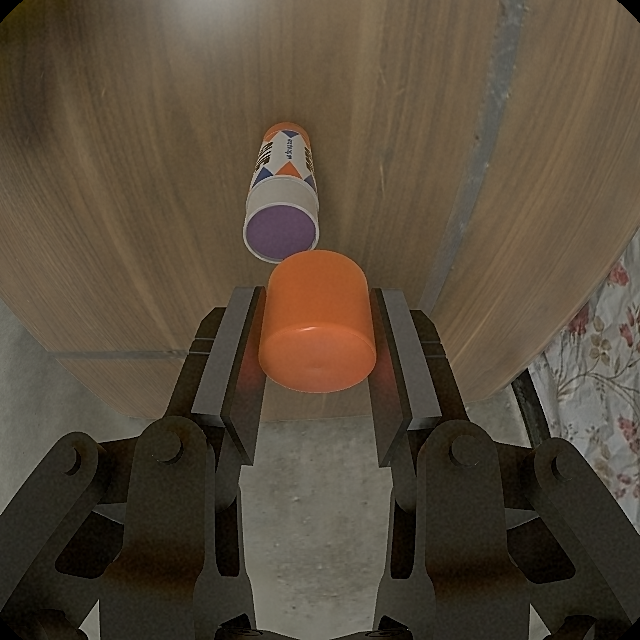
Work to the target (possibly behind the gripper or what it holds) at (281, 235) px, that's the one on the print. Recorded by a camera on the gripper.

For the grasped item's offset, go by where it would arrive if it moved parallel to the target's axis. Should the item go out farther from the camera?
No
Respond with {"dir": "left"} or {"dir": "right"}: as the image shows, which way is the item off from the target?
{"dir": "right"}
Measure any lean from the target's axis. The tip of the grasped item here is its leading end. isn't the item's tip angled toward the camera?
no
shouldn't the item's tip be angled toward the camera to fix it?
yes
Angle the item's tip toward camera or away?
toward
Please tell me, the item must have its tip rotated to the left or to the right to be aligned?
To the left.
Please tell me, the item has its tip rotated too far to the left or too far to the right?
Too far to the right.
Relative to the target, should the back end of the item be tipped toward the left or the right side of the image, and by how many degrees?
Toward the right side, 4 degrees
